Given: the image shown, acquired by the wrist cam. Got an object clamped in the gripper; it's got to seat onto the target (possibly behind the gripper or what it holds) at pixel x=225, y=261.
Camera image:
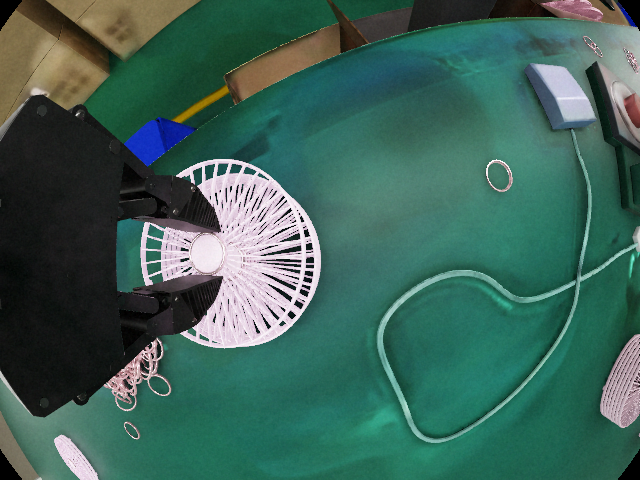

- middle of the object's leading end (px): (213, 253)
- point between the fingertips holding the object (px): (206, 253)
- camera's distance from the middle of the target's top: 20.8 cm
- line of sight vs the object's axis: 29°
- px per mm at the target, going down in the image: 1.3
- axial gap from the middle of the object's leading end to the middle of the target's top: 9.2 mm
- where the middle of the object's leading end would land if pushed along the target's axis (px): (219, 253)
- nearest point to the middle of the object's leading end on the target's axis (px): (220, 262)
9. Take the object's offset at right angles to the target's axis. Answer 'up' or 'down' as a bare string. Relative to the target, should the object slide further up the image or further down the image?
down
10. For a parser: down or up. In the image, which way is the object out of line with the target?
up
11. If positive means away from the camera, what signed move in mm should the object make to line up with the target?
-4.8 mm
